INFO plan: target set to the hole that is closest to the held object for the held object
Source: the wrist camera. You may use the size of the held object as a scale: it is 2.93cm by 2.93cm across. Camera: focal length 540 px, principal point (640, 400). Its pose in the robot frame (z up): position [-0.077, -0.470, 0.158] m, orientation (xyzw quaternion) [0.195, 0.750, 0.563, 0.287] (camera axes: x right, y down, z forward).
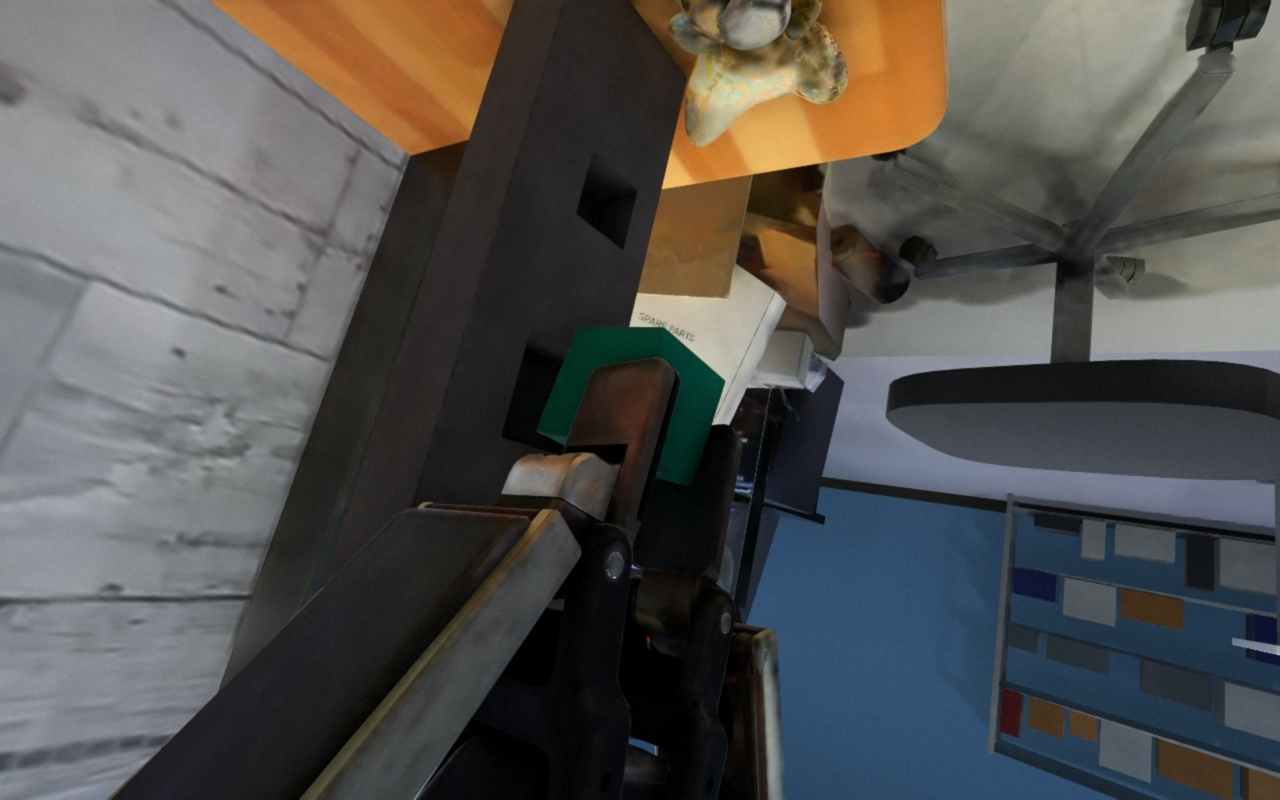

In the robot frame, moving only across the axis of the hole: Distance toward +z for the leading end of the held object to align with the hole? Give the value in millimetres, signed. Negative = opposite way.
0.1
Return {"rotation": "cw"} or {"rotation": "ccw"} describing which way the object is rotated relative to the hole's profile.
{"rotation": "cw"}
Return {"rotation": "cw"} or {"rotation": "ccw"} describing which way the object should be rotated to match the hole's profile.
{"rotation": "ccw"}
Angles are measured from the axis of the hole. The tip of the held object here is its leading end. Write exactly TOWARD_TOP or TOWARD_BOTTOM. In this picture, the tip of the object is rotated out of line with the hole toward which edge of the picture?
TOWARD_TOP
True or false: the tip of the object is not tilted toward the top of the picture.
False
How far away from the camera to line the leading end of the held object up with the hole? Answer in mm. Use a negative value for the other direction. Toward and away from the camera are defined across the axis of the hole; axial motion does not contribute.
0.1
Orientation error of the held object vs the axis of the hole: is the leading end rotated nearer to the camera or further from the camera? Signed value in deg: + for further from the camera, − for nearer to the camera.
1
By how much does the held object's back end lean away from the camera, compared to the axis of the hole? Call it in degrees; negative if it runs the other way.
-1
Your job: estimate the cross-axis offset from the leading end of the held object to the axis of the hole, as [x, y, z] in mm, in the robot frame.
[0.0, 0.2, 0.1]
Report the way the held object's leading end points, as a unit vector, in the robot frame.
[1.00, 0.00, -0.07]
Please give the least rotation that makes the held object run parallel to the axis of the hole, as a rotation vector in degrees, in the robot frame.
[0, -4, 0]
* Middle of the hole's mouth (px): (558, 398)
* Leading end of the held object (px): (593, 399)
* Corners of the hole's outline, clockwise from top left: (530, 327), (605, 366), (582, 462), (500, 437)
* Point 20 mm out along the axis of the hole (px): (608, 400)
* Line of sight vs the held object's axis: 44°
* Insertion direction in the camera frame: [-0.76, -0.03, 0.65]
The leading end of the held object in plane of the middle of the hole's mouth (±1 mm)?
No
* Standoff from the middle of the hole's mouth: 14.8 mm
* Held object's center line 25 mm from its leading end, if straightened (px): (667, 402)
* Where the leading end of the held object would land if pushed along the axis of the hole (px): (557, 398)
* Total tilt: 4°
